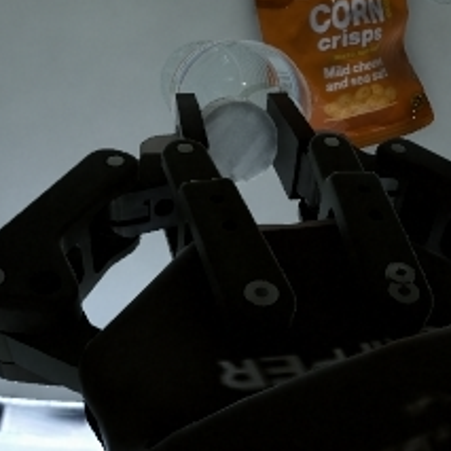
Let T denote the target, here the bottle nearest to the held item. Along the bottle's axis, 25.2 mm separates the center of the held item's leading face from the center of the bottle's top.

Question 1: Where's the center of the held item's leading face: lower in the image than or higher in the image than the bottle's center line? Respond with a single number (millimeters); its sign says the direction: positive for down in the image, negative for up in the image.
1.5
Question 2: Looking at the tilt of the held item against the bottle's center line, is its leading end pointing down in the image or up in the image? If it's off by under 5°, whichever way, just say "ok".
ok
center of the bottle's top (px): (265, 118)
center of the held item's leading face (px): (230, 135)
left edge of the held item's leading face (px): (190, 136)
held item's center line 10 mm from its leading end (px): (235, 141)
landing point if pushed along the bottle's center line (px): (217, 123)
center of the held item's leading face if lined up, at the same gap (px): (285, 129)
